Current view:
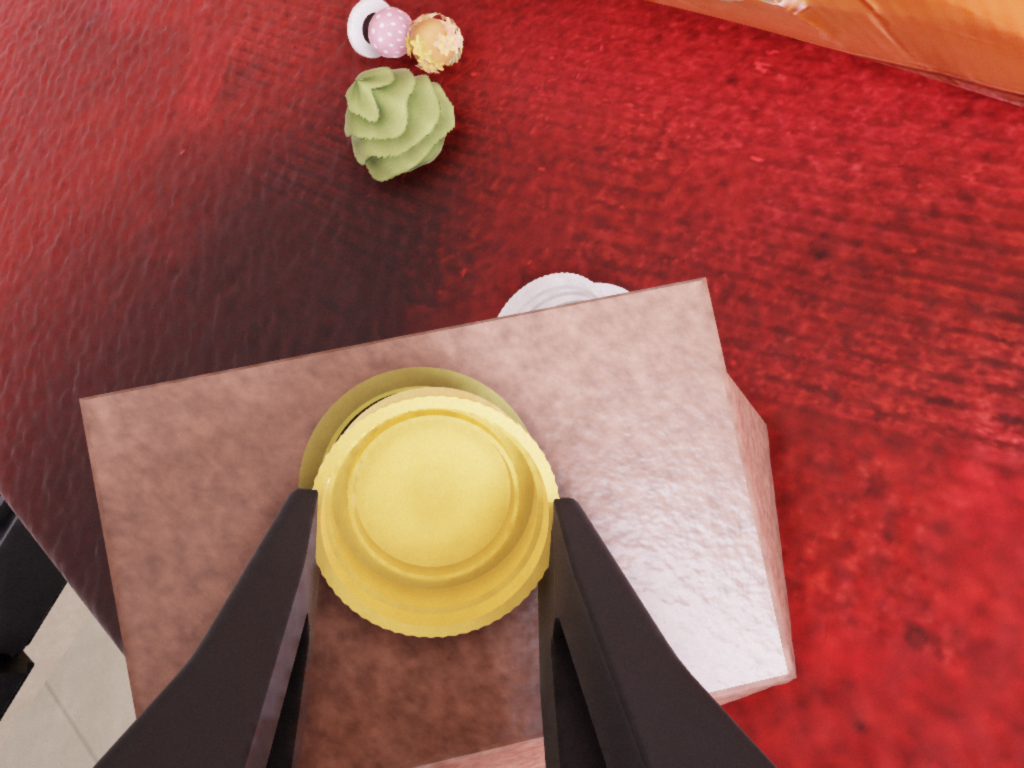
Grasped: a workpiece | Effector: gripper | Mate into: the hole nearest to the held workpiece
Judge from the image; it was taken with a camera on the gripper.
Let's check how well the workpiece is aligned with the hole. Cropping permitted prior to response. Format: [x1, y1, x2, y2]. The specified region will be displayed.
[290, 280, 670, 660]
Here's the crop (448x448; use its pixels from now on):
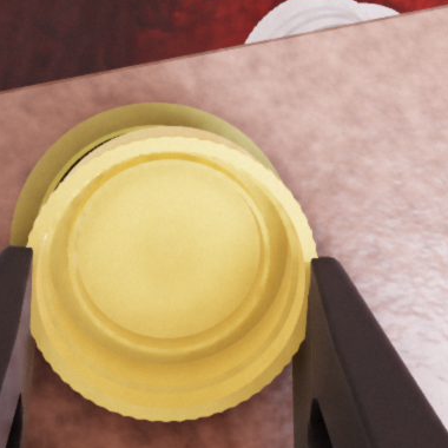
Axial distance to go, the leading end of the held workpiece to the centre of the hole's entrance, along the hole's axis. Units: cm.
Hard to tell when looking along the axis: roughly 1 to 2.6 cm. A side view would help.
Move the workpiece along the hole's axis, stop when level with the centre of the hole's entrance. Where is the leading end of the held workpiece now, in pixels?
(169, 243)
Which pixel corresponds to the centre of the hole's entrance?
(154, 244)
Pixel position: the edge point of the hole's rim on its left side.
(33, 244)
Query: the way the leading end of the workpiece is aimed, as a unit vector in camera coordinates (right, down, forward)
[-0.11, -0.17, 0.98]
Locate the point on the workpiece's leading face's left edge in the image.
(41, 249)
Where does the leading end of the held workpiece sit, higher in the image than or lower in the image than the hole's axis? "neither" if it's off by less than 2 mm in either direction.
neither
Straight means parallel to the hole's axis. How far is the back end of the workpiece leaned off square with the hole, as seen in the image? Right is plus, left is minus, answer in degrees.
1.8°
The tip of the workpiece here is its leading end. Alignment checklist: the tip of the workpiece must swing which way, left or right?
right
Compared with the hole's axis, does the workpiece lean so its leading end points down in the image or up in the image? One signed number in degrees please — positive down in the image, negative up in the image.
-14.4
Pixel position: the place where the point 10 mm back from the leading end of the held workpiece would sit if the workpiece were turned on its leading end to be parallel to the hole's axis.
(168, 251)
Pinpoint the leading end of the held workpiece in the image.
(169, 247)
